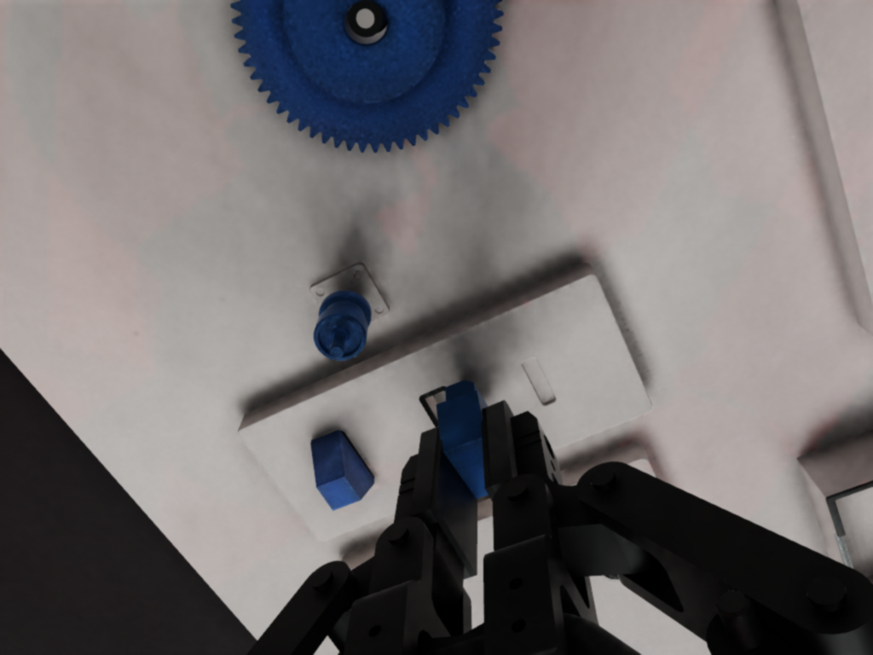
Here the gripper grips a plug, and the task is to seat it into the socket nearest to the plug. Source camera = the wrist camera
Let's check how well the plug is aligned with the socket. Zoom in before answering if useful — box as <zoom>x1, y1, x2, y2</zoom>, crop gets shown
<zoom>380, 320, 570, 510</zoom>
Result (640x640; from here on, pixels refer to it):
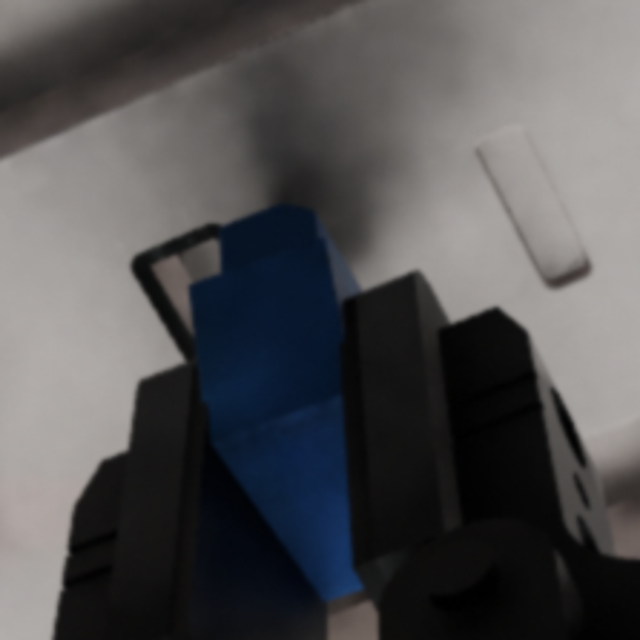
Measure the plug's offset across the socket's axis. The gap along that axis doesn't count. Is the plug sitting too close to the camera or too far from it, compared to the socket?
Too close
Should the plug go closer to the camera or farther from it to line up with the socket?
Farther
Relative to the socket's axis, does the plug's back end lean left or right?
Right
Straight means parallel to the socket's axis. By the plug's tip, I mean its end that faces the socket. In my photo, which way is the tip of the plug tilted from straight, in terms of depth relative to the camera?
Toward the camera
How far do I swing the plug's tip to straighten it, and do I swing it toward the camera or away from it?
9.4°, away from the camera
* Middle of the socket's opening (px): [243, 323]
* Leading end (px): [301, 276]
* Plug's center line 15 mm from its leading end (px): [320, 400]
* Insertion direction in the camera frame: [-0.01, -0.45, 0.89]
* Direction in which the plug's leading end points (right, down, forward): [-0.06, -0.59, 0.81]
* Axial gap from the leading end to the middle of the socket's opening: 0.50 cm
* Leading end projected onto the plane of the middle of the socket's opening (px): [298, 245]
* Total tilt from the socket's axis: 9.7°
